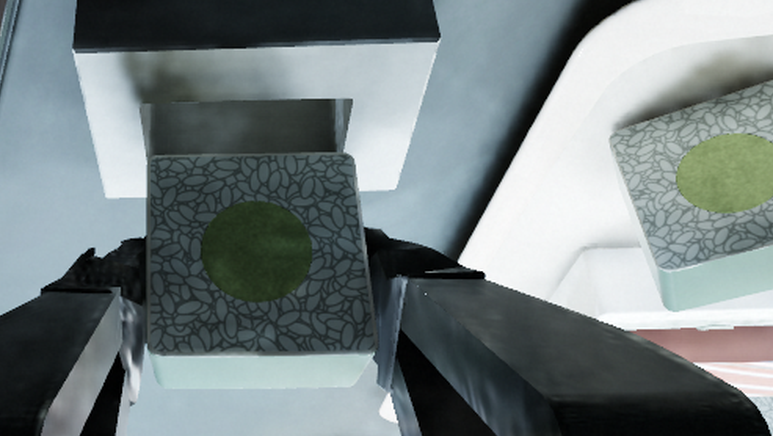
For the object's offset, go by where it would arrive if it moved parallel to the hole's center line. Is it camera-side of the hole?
No.

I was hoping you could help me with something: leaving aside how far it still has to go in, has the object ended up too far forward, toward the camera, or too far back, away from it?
back

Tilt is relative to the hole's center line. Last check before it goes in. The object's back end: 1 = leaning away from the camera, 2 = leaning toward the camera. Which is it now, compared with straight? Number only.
1
